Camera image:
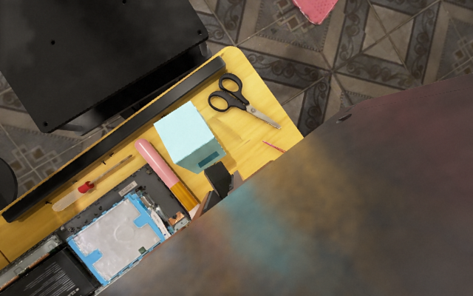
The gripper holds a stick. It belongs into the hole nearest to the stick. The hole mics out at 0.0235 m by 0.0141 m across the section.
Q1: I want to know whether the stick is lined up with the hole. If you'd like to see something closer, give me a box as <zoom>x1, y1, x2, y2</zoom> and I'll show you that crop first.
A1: <zoom>150, 120, 250, 220</zoom>
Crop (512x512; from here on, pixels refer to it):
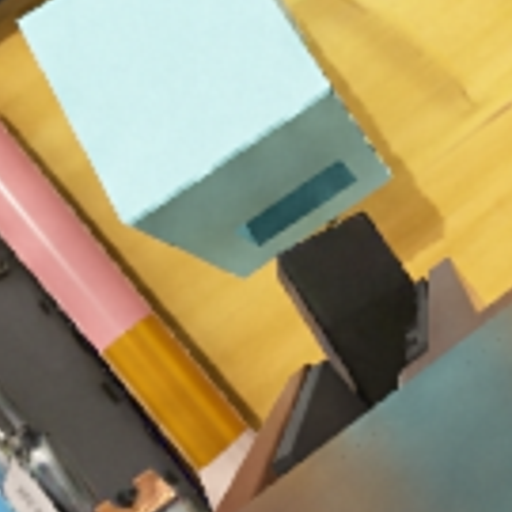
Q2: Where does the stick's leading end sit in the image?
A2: (318, 240)
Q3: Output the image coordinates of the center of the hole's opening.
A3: (298, 204)
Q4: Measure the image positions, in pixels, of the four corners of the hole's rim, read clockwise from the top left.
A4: (232, 231), (340, 158), (357, 180), (259, 247)
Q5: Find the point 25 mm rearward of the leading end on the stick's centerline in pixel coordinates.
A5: (393, 357)
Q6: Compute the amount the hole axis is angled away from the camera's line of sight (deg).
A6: 68°
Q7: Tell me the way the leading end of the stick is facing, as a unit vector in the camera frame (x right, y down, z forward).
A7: [-0.56, -0.76, 0.34]
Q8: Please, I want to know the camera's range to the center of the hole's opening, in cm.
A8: 16.5 cm
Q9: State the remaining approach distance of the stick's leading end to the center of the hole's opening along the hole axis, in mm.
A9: 11 mm
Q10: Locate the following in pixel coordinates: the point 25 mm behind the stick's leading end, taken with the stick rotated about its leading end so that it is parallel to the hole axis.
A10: (391, 358)
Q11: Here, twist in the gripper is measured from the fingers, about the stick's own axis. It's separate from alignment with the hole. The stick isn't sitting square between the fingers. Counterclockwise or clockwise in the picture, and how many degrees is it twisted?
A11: Clockwise, 27°
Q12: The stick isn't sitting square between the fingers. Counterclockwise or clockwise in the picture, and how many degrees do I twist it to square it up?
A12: Counterclockwise, 27°
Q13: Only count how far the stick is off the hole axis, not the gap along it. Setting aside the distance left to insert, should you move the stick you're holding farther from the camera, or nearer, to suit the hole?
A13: Farther
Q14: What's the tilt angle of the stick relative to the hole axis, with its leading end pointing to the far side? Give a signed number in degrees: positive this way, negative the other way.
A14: 0
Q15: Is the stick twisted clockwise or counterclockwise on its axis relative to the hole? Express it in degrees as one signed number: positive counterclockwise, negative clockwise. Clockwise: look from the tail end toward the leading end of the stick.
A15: -21
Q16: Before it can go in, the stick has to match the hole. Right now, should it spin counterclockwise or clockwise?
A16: counterclockwise
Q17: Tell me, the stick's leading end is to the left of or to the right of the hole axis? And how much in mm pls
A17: 0 mm
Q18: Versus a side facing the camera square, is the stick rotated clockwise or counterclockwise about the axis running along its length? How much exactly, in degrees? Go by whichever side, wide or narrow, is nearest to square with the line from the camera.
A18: Clockwise, 14°
